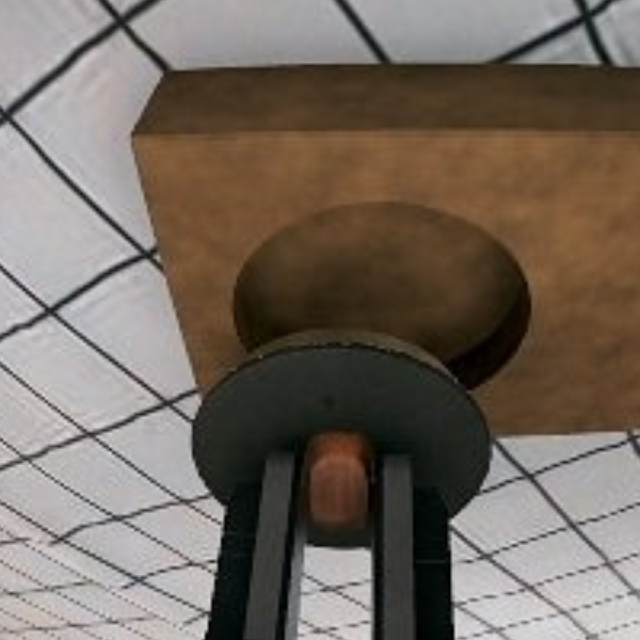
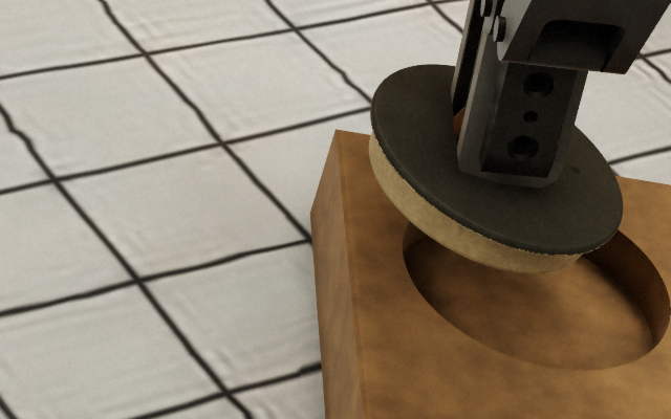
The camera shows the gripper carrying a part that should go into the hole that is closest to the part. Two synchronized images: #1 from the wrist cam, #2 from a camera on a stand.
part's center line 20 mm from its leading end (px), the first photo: (338, 498)
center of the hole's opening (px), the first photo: (381, 322)
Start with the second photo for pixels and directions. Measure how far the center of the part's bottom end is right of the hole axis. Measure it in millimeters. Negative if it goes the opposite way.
-18.6
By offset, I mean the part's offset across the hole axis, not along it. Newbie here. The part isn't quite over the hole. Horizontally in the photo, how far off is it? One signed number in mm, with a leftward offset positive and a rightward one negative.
+18.6 mm
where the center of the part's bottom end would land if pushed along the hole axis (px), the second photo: (460, 239)
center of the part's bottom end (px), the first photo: (342, 425)
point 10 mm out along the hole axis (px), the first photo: (381, 359)
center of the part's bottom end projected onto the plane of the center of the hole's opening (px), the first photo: (345, 374)
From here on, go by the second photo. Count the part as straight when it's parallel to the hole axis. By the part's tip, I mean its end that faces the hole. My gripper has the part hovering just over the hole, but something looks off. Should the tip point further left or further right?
Further right.
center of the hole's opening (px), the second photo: (537, 274)
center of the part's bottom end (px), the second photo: (477, 191)
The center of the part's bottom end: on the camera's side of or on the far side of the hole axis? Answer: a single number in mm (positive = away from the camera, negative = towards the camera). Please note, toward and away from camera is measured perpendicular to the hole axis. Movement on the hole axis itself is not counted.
+2.2
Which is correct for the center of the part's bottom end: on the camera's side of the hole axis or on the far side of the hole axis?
far side
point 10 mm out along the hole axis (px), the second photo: (550, 239)
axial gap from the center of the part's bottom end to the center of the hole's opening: 13.8 mm
